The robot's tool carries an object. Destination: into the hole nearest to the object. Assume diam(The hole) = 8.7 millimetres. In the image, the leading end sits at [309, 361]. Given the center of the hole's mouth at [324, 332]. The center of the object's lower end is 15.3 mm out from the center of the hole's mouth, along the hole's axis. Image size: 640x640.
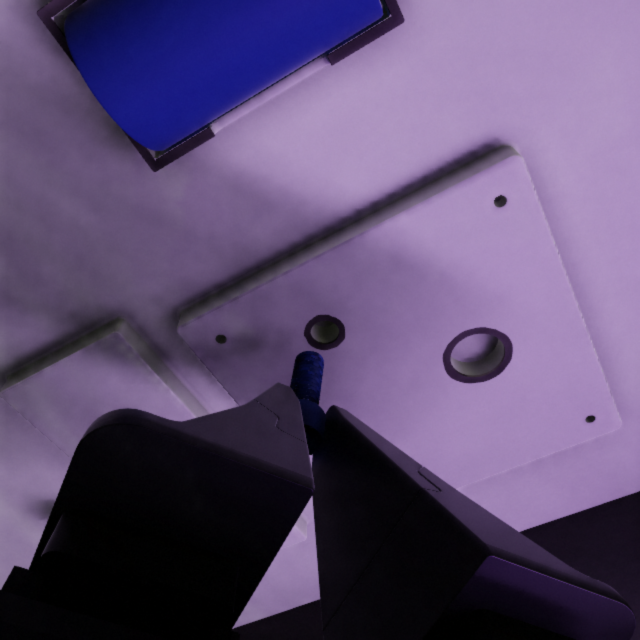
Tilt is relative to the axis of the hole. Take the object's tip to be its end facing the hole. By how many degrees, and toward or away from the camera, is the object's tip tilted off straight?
6.0 degrees, toward the camera.
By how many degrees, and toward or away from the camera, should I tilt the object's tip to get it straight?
6.0 degrees, away from the camera.
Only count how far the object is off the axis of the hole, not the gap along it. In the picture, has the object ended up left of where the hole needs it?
Yes
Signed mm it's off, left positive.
5 mm
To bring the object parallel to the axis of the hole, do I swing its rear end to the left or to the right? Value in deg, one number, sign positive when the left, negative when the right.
-6.5
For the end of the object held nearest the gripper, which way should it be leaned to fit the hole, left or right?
right
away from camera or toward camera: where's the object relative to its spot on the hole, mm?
toward camera, 1 mm
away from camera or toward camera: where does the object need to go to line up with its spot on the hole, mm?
away from camera, 1 mm
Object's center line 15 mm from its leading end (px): [303, 400]
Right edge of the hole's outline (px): [339, 332]
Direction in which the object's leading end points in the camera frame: [0.10, -0.63, 0.77]
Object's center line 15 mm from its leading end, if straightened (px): [309, 396]
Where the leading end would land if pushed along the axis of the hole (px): [309, 331]
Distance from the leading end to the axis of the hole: 5 mm
